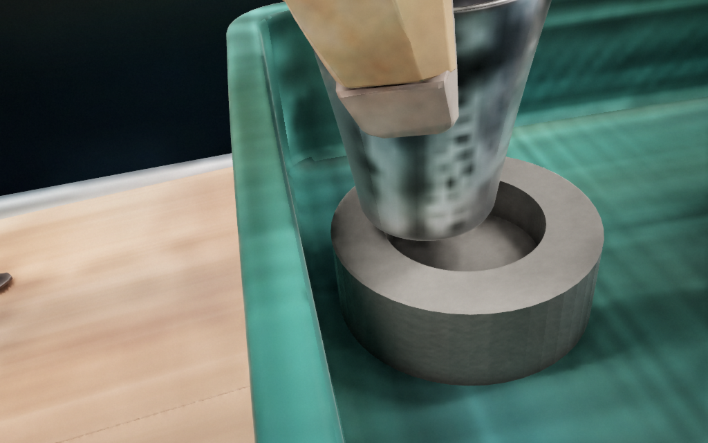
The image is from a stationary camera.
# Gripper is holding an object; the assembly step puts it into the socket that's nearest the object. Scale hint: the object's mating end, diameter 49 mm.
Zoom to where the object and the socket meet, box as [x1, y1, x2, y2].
[220, 10, 570, 360]
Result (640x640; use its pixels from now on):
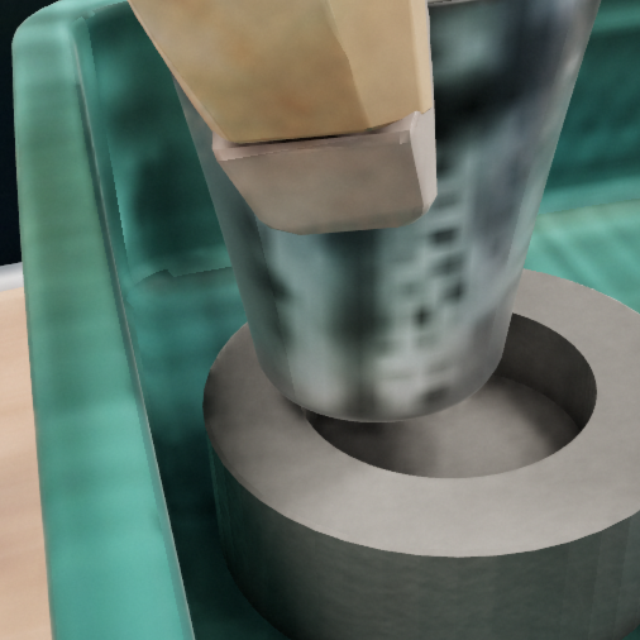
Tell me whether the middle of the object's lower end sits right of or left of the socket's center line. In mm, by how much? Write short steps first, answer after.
Leading end at (378, 353), socket at (444, 381)
Gap along the axis ≈ 4.6 mm
Pushed straight in, it lands at (379, 373)
Its miss has a component of 65.4 px left
Scale that way ≈ 5.43 px/mm
Offset = 65.4 / 5.43 = 12.0 mm
Final answer: 12.0 mm left
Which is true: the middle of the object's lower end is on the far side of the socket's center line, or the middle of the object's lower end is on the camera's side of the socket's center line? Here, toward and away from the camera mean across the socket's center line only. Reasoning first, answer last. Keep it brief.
Leading end at (378, 353), socket at (444, 381)
Gap along the axis ≈ 4.6 mm
Pushed straight in, it lands at (379, 373)
Its miss has a component of 8.6 px away from the camera
Scale that way ≈ 3.15 px/mm
Offset = 8.6 / 3.15 = 2.7 mm
Final answer: Far side
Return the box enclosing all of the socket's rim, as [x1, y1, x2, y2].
[298, 303, 595, 478]
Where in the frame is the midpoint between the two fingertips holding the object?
(421, 141)
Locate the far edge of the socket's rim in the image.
(441, 303)
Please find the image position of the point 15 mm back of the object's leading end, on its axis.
(377, 284)
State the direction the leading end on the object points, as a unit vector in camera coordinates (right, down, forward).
[0.08, 0.80, 0.60]
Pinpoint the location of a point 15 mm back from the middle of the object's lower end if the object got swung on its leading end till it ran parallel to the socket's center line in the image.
(377, 284)
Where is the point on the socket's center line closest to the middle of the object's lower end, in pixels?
(444, 361)
